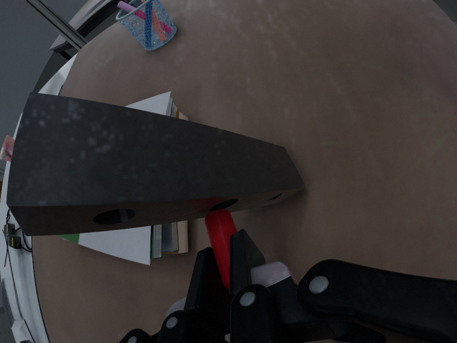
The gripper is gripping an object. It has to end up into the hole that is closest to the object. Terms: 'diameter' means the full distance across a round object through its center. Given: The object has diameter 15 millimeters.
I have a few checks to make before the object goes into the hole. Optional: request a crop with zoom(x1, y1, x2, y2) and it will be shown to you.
zoom(160, 160, 260, 260)
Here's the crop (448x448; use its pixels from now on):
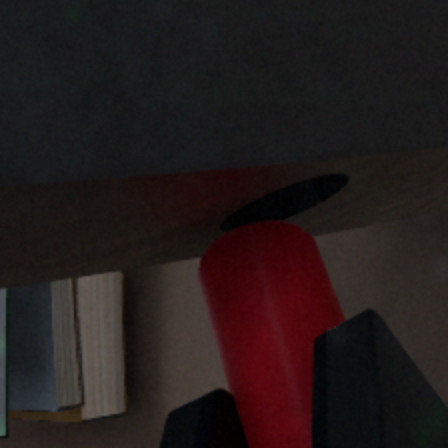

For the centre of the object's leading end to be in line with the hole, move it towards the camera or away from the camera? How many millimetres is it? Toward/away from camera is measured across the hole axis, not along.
0 mm

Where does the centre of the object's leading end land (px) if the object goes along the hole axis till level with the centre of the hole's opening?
(241,221)

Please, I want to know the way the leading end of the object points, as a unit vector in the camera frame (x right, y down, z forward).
[-0.29, -0.64, 0.71]

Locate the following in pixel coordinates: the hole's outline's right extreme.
(350,178)

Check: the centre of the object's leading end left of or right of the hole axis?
left

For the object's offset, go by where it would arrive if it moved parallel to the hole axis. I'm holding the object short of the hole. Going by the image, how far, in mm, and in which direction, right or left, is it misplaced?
6 mm, left

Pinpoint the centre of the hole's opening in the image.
(285,204)

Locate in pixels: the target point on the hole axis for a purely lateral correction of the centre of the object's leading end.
(298,236)

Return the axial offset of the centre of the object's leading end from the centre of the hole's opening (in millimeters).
4

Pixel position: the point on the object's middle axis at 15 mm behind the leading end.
(288,357)

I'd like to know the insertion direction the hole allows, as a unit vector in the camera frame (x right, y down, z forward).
[-0.37, -0.86, 0.36]

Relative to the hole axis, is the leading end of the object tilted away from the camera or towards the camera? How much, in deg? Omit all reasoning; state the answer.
24 degrees away

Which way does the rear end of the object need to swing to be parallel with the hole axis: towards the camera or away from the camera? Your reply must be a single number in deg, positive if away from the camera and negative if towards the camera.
24

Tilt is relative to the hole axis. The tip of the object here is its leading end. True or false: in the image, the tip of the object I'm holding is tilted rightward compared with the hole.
True
